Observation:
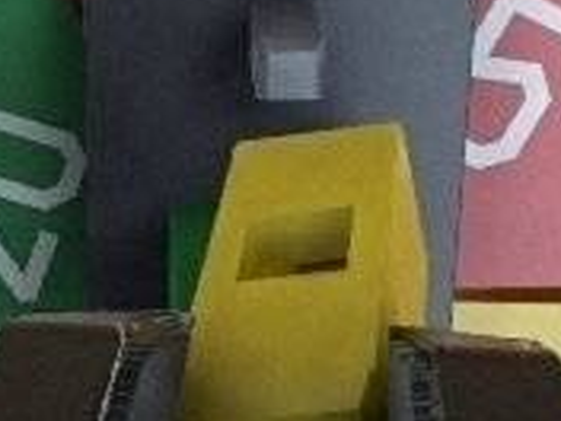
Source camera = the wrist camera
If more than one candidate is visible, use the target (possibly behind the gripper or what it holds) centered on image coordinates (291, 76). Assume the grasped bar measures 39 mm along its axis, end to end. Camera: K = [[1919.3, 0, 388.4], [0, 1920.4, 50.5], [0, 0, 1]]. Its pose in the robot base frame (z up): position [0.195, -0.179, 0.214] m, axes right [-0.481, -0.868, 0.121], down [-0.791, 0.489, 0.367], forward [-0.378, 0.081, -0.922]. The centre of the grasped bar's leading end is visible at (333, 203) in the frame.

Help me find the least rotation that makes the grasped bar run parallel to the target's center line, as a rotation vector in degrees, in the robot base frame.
[10, -2, 0]
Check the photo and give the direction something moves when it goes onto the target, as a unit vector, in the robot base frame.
[0.00, 0.00, -1.00]
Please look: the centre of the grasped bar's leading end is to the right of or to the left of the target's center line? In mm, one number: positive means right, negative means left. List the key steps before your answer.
Leading end at (333, 203), target at (291, 76)
Gap along the axis ≈ 26.5 mm
Pushed straight on, it lands at (307, 83)
Its miss has a component of 14.1 px right
Scale that way ≈ 10.33 px/mm
Offset = 14.1 / 10.33 = 1.4 mm
Answer: +1.4
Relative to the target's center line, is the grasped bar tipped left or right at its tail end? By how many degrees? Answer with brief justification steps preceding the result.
Leading end at (333, 203)
30 mm back along its center line: (299, 413)
If it were straight, that would be at (373, 392)
The difference has a component of 76.8 px left
At about 14.32 px/mm, that's 76.8 / 14.32 = 5.4 mm
Its tail end leans asin(5.4 / 30) = 10° that way, so its leading end points right
Answer: 10° left
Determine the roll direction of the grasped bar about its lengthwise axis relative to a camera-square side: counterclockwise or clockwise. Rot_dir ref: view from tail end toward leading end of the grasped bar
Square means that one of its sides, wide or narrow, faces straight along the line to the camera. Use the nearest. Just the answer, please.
counterclockwise
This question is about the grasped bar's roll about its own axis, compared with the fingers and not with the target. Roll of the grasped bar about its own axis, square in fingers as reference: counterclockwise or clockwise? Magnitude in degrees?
13° counterclockwise
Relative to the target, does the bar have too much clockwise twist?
No.
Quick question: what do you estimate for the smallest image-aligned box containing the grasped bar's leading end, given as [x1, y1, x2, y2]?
[235, 119, 428, 284]
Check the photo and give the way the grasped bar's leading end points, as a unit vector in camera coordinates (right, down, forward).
[0.05, -0.42, 0.91]
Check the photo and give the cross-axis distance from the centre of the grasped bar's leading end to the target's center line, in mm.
1.7
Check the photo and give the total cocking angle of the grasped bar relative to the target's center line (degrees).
10
